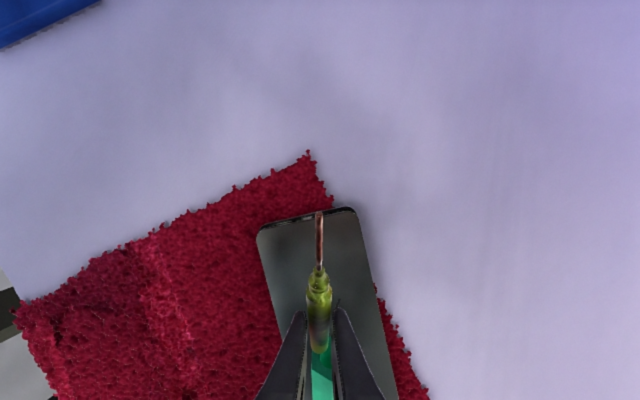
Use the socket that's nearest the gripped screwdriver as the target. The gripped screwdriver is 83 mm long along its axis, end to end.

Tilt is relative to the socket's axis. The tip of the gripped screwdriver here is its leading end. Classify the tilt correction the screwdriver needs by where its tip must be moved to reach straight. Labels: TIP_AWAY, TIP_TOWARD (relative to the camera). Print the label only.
TIP_TOWARD

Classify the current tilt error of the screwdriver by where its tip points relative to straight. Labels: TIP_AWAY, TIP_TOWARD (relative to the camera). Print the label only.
TIP_AWAY

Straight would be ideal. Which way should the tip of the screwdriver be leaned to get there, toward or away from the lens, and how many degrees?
Toward the lens, 14°

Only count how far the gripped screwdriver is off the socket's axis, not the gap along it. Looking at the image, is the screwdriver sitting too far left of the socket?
Yes

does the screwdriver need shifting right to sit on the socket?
yes

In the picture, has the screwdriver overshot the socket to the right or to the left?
It has overshot to the left.

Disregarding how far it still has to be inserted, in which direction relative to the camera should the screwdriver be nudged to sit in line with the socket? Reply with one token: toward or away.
toward

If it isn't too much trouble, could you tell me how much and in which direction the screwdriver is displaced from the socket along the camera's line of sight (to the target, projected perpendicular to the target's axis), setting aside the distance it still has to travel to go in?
2 mm away from the camera

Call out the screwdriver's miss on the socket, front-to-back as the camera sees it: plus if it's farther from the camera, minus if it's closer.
+2 mm
